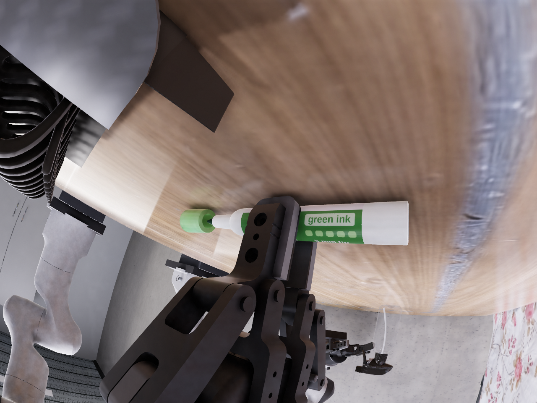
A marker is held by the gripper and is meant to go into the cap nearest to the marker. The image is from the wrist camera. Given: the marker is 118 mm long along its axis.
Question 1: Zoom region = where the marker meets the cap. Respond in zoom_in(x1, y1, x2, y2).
zoom_in(170, 170, 270, 270)
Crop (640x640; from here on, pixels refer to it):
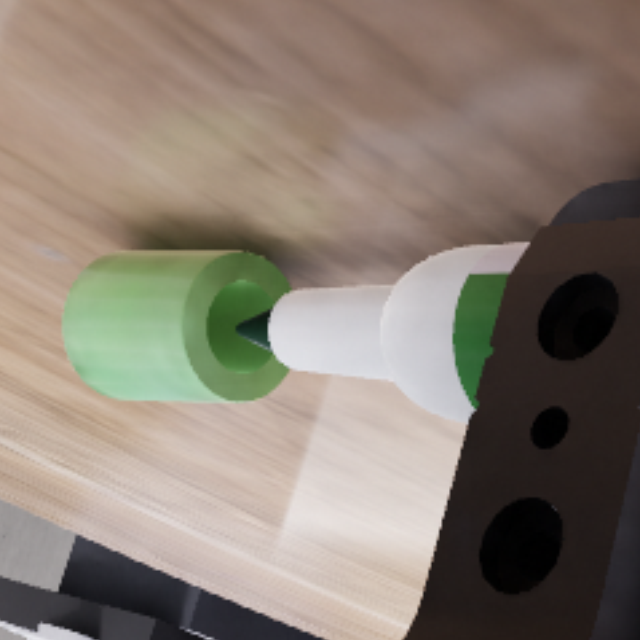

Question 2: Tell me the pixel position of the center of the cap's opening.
(243, 327)

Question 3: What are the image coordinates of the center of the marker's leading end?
(246, 328)

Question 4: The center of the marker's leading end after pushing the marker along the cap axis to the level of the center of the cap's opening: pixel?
(240, 328)

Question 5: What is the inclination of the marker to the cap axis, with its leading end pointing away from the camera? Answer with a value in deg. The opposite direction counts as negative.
-2.9

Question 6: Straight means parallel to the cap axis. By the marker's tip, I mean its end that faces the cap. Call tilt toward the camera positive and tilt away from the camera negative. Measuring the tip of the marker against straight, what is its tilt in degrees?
+2.9°

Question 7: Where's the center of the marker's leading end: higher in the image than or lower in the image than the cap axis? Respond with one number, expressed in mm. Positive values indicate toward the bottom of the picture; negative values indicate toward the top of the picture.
0
